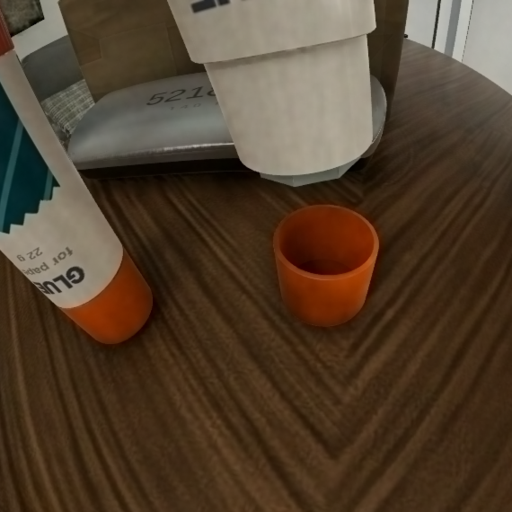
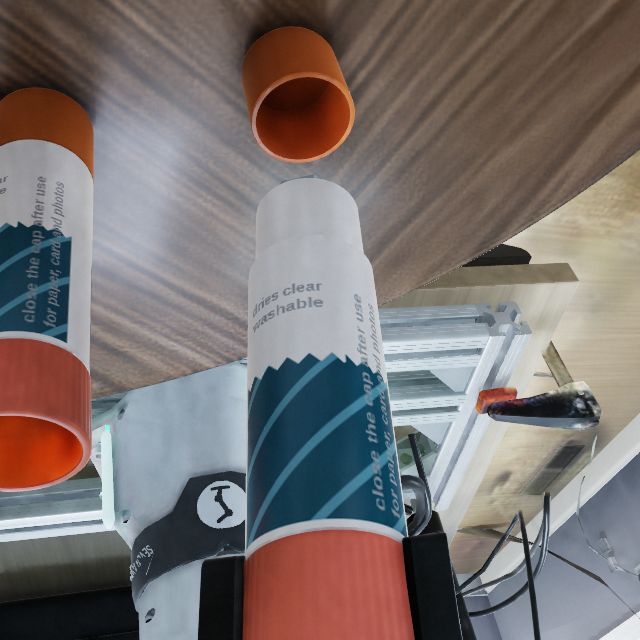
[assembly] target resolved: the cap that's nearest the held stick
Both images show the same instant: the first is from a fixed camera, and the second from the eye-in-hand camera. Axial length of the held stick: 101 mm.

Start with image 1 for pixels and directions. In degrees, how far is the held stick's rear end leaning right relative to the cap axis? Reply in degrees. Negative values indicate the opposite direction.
-8
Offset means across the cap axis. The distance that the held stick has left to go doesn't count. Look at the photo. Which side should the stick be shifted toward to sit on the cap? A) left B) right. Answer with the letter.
B
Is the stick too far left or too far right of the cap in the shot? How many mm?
Left, 4.0 mm
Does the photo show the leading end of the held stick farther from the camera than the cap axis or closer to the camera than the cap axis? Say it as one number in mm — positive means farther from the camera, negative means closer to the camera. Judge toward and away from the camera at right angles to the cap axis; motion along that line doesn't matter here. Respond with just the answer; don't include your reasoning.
-4.9
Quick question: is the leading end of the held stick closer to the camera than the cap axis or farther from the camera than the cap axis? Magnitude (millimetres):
4.9 mm closer
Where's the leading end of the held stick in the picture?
(307, 155)
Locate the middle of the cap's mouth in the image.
(326, 237)
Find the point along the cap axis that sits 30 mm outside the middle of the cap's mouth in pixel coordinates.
(330, 128)
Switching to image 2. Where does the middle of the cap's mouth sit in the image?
(303, 120)
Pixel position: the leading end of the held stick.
(306, 206)
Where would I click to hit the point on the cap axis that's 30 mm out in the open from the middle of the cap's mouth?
(326, 196)
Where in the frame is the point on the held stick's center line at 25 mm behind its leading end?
(311, 286)
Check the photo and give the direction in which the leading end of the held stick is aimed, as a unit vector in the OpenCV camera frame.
[-0.05, -0.76, 0.64]
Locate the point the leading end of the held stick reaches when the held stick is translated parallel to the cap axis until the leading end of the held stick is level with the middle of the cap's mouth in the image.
(288, 138)
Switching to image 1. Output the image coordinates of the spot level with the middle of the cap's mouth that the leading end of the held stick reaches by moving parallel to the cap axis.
(309, 251)
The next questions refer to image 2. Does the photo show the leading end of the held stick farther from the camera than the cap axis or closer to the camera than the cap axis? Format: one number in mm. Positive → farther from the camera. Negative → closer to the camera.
4.1
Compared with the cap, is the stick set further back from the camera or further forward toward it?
Further back
